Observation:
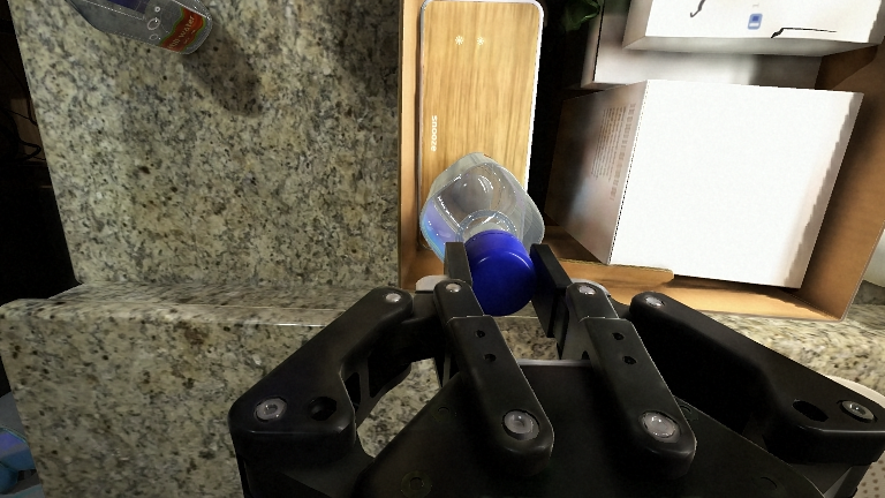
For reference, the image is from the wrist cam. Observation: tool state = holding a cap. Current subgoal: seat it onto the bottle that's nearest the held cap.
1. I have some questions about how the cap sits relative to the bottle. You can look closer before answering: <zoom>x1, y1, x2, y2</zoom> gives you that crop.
<zoom>440, 200, 560, 320</zoom>
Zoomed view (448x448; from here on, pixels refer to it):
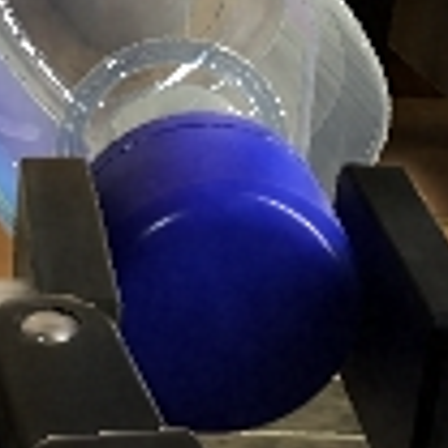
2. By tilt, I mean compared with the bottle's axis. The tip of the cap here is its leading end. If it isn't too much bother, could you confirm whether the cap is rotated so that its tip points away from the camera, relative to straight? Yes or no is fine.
No
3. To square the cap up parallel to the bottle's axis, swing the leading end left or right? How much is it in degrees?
Right, 1°
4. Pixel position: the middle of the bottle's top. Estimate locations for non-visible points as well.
[185, 196]
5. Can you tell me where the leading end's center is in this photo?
[192, 232]
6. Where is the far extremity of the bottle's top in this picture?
[213, 287]
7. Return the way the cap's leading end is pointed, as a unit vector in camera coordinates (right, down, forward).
[-0.04, -0.40, 0.91]
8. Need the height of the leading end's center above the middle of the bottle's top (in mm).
14.3 mm
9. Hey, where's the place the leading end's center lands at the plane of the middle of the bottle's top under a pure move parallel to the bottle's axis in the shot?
[182, 196]
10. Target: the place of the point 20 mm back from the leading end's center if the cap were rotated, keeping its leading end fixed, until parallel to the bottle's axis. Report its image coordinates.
[210, 293]
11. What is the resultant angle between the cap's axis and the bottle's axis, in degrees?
8°
